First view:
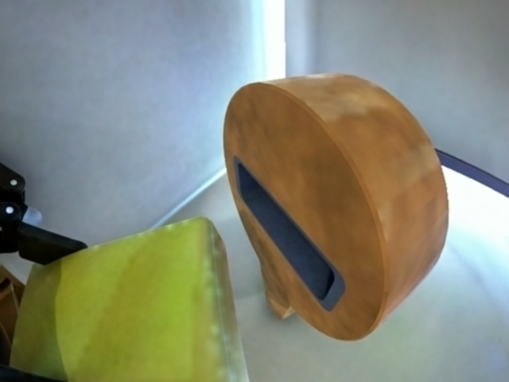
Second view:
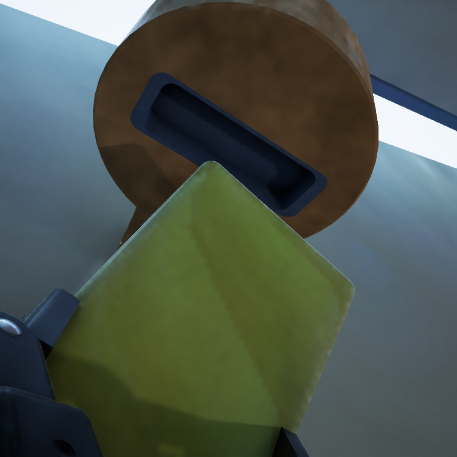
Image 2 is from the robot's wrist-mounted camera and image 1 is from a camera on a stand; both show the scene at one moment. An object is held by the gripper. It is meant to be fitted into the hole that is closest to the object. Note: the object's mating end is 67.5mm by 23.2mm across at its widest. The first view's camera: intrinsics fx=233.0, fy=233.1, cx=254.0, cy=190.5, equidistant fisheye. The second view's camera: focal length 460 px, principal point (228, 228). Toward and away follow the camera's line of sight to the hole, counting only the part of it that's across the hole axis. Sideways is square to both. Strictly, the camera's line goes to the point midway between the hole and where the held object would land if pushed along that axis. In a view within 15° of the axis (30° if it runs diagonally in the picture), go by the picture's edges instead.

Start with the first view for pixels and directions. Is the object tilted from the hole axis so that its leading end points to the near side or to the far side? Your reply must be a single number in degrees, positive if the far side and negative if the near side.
-17
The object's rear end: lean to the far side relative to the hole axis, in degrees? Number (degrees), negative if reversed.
17
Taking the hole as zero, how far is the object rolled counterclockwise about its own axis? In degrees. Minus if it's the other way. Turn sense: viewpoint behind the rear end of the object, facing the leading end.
1
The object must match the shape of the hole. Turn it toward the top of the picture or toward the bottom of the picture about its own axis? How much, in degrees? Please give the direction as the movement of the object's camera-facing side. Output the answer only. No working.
1 degree down
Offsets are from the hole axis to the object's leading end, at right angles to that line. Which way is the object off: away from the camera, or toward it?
toward
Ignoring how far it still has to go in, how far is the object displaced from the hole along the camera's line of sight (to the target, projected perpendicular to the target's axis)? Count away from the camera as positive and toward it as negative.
-11 mm
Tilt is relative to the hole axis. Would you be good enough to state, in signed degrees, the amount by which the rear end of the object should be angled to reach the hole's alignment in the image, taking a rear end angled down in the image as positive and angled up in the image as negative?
+10°
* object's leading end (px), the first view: (229, 305)
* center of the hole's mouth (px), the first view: (275, 225)
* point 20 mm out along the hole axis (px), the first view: (230, 245)
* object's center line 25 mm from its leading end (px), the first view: (161, 317)
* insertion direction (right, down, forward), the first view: [0.88, -0.34, 0.32]
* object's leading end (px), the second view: (270, 234)
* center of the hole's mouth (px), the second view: (230, 152)
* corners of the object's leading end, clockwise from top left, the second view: (214, 155), (358, 284), (320, 303), (188, 187)
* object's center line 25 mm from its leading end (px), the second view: (238, 283)
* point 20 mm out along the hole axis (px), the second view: (223, 184)
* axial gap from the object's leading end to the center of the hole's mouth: 30 mm
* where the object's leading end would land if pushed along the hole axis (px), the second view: (276, 181)
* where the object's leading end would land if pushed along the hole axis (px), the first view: (308, 265)
